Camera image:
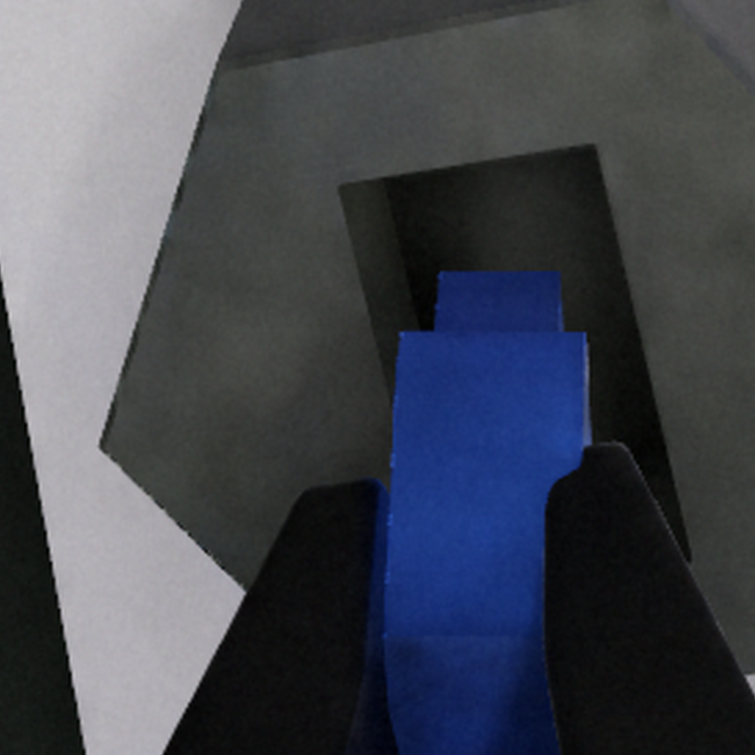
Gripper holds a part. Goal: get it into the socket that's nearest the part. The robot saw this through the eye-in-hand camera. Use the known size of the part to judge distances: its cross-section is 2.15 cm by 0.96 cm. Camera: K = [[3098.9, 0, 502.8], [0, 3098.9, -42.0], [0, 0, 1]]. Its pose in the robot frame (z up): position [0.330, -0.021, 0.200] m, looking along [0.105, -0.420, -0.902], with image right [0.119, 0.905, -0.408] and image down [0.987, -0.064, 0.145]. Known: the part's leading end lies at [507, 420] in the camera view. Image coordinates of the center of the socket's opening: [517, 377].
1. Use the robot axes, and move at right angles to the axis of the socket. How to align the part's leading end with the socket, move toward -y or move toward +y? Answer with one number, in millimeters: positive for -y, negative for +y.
0.2
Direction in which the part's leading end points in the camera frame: [0.04, -0.40, 0.92]
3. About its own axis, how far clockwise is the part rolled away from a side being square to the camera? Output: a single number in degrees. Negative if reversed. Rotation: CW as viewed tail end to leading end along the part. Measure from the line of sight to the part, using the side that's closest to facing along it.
-6
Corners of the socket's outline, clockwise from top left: [335, 185], [597, 136], [692, 562], [440, 605]
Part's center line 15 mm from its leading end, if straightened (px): [492, 554]
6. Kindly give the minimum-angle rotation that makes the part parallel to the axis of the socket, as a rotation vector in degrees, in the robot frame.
[0, -5, 2]
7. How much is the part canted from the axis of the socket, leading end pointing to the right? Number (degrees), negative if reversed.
-1
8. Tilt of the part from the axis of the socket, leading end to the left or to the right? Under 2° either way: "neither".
neither
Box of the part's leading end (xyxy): [439, 268, 573, 565]
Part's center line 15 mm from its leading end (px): [497, 580]
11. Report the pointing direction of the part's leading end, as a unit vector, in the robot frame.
[-0.29, -0.33, -0.90]
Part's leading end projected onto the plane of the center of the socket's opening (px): [515, 351]
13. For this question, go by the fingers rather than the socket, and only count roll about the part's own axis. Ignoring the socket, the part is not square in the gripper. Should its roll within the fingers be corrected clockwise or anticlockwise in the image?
Anticlockwise
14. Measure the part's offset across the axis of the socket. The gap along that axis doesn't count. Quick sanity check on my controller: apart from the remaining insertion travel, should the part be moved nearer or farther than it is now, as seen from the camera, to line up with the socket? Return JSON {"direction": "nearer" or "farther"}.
{"direction": "farther"}
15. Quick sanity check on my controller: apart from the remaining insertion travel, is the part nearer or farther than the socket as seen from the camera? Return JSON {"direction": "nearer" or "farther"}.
{"direction": "nearer"}
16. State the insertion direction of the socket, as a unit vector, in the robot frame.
[-0.19, -0.33, -0.92]
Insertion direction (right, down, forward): [0.05, -0.30, 0.95]
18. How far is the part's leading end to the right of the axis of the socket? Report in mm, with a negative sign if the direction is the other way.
-0.3
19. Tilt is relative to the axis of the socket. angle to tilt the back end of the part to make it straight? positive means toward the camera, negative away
+6°
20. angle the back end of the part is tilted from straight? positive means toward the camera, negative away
-6°
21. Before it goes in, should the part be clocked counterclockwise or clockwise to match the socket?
counterclockwise
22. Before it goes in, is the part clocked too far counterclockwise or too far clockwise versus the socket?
clockwise
